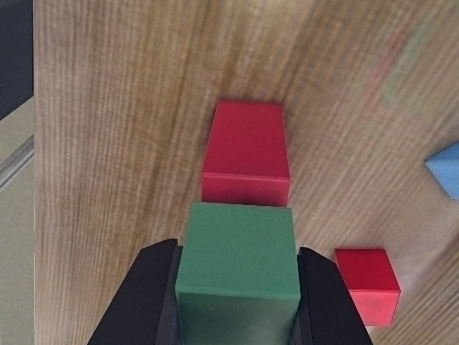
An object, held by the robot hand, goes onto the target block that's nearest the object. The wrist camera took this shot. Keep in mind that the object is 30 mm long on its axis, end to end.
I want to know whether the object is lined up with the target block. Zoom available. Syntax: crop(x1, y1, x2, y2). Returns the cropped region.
crop(90, 85, 350, 345)
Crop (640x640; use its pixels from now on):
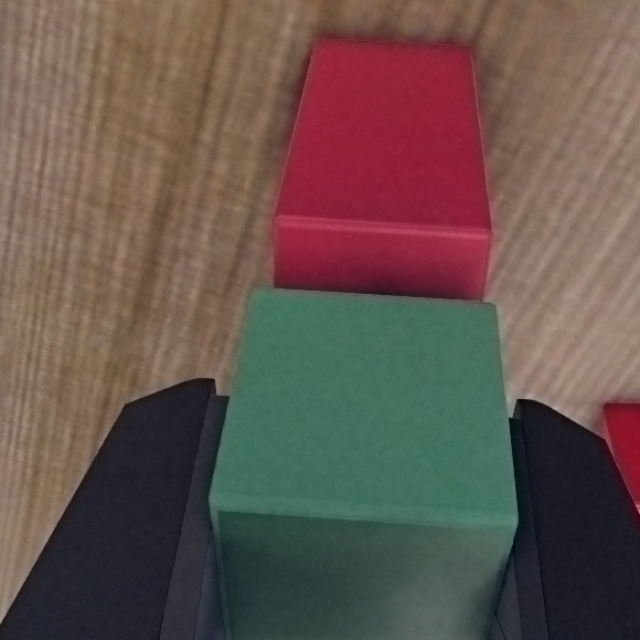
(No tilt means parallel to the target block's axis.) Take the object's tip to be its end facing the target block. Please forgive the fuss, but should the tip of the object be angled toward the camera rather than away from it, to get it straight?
No
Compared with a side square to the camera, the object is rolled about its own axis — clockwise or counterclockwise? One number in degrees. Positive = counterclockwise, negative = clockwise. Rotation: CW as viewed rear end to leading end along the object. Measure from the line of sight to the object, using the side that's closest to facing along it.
0
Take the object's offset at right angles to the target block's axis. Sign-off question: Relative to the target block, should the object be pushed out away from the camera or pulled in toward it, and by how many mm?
In toward the camera, 0.9 mm
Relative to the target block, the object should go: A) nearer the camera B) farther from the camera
A
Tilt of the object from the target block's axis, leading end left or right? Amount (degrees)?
0°
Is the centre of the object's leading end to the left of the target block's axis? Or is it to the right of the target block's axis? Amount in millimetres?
Left, 0.6 mm
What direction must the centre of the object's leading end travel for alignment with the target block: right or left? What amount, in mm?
Right, 0.6 mm
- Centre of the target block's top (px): (376, 312)
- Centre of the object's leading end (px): (368, 373)
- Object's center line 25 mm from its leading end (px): (359, 551)
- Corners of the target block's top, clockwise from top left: (270, 218), (495, 232), (471, 395), (273, 382)
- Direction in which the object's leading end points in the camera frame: [0.06, -0.62, 0.78]
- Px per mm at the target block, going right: 7.2
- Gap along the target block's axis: 11.1 mm
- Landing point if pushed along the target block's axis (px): (372, 317)
